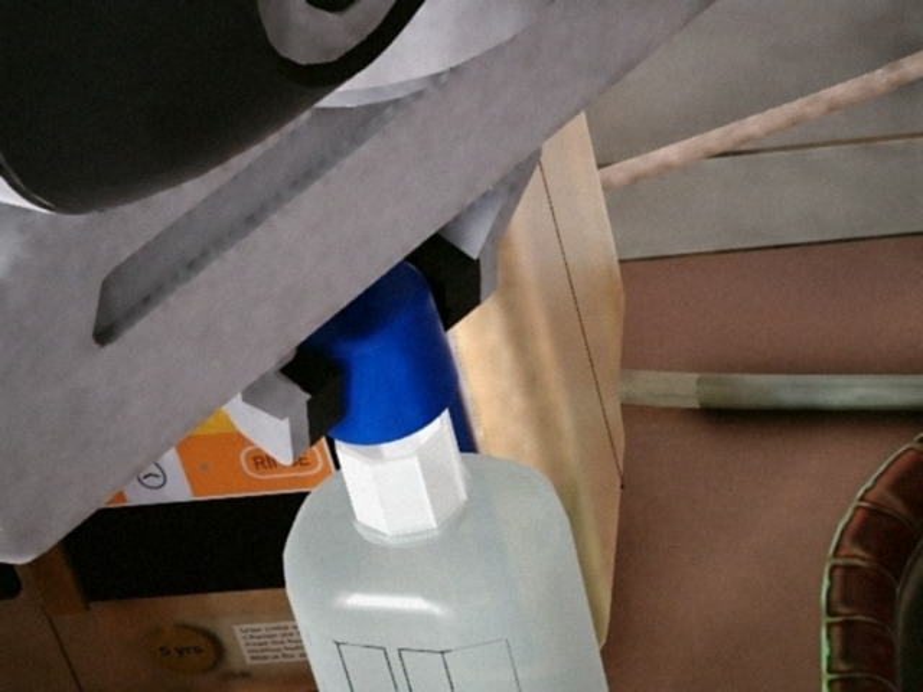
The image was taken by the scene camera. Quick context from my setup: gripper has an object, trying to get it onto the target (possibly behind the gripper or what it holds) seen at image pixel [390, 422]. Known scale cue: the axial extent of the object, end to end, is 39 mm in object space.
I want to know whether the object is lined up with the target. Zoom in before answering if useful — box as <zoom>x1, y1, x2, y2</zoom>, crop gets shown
<zoom>310, 240, 570, 500</zoom>
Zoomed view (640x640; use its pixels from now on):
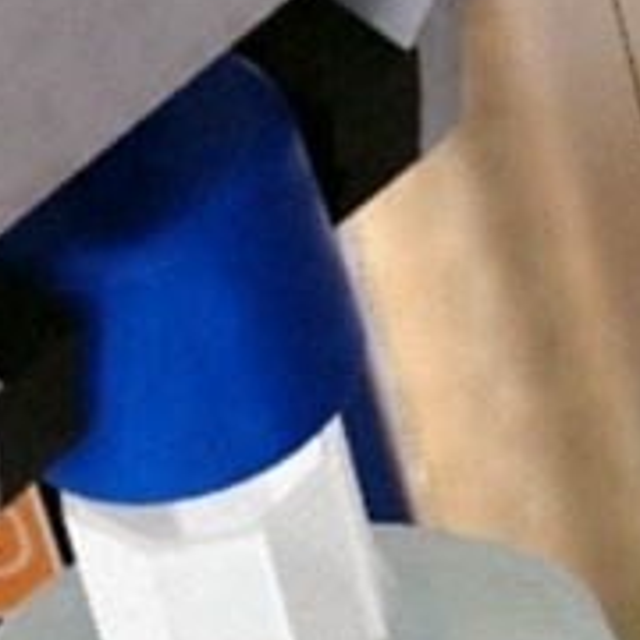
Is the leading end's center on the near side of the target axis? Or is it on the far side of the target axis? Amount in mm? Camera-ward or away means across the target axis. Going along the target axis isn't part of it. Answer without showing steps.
4.0 mm to the far side
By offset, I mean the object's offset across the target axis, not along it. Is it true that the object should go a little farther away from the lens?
No
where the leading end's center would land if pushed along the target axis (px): (199, 414)
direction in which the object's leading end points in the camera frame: [0.26, 0.75, 0.61]
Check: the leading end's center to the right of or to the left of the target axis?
right
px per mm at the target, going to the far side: 8.4
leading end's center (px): (190, 384)
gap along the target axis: 3.3 mm
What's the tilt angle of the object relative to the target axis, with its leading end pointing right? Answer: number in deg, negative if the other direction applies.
3.6
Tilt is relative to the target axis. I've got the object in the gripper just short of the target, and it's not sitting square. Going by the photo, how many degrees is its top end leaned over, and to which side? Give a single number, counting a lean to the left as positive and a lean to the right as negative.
3.6°
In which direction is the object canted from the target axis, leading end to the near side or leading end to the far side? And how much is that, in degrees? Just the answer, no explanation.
2.3 degrees to the near side
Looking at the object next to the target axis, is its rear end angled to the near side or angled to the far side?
far side
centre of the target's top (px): (198, 449)
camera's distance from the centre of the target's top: 55.7 cm
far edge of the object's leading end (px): (160, 276)
